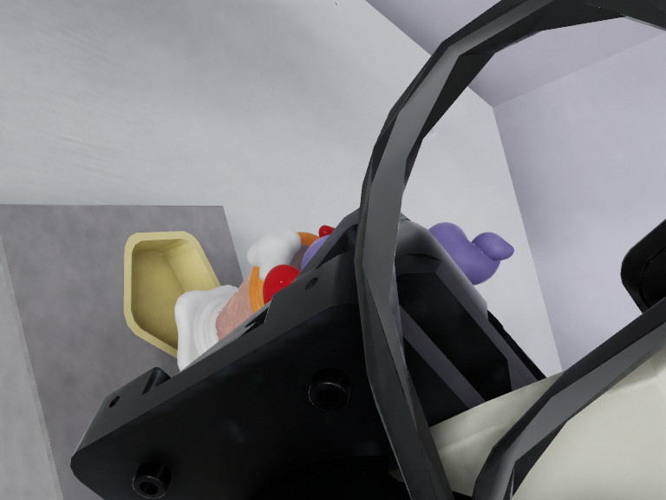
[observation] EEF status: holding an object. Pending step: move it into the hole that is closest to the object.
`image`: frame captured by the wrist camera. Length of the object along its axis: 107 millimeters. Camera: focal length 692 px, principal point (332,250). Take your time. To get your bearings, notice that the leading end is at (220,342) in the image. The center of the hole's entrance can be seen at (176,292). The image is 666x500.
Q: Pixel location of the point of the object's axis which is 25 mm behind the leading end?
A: (270,319)
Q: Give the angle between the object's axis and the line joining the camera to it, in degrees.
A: 44
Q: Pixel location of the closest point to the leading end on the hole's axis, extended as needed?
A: (194,286)
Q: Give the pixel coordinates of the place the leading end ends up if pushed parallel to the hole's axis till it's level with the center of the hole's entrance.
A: (201,348)
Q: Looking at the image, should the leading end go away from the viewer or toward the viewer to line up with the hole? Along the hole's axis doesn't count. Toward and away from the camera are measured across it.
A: toward
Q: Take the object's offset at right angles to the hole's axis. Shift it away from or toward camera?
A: Toward
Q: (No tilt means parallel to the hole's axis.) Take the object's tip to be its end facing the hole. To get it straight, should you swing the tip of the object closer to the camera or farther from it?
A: closer
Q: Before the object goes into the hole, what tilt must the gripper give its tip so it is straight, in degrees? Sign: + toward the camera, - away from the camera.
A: +4°
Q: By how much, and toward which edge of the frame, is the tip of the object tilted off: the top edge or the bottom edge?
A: 5° toward the bottom edge
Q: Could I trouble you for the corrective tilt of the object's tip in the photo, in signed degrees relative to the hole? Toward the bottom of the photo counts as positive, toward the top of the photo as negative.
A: -5°
